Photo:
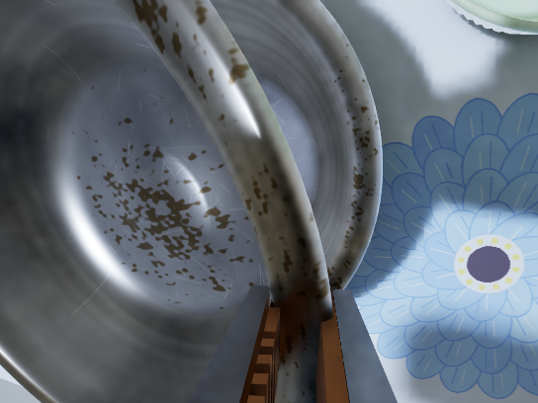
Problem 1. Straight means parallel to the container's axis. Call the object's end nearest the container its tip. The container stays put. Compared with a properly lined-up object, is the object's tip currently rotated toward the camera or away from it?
The tip is rotated 8° toward the camera.
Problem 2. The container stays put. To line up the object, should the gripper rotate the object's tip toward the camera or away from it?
Rotate the tip 8° away from the camera.
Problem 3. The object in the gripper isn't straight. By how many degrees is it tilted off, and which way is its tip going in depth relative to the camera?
8°, tip toward the camera
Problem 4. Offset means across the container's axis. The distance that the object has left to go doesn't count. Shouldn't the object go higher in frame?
Yes
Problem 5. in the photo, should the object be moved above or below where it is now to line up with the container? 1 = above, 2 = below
1
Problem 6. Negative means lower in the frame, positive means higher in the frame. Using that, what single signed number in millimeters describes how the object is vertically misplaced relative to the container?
-11.5 mm
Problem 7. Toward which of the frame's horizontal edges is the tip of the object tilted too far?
Toward the top edge
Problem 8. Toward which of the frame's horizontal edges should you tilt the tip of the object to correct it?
Toward the bottom edge
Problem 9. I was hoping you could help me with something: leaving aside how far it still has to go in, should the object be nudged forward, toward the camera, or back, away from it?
back
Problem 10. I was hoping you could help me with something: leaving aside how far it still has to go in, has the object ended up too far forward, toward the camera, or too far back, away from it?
forward
